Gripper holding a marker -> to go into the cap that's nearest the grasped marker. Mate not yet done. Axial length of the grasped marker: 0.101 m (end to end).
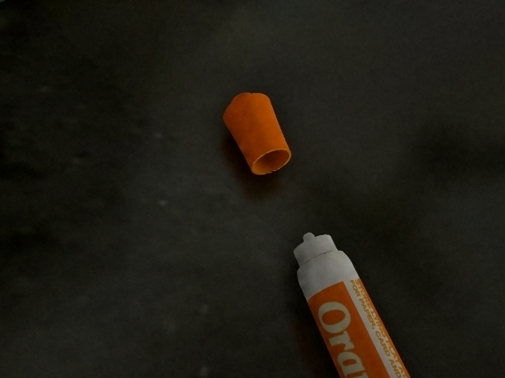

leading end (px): (306, 233)
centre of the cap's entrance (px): (271, 162)
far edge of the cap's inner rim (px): (275, 170)
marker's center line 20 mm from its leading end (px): (334, 292)
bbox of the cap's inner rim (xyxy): [253, 149, 289, 173]
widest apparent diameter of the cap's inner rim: 39 px
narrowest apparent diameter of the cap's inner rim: 18 px
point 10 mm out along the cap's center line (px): (282, 185)
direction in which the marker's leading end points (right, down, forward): [-0.35, -0.82, 0.46]
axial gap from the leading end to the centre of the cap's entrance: 29.4 mm
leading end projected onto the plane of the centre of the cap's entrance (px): (270, 158)
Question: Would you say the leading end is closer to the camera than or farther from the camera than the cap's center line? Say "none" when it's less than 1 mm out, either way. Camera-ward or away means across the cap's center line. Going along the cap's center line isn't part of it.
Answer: closer
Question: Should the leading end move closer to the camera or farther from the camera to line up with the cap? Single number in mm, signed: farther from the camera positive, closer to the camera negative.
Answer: +2.5
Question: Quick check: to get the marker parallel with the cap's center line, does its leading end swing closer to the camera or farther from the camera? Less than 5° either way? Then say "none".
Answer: none
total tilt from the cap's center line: 1°
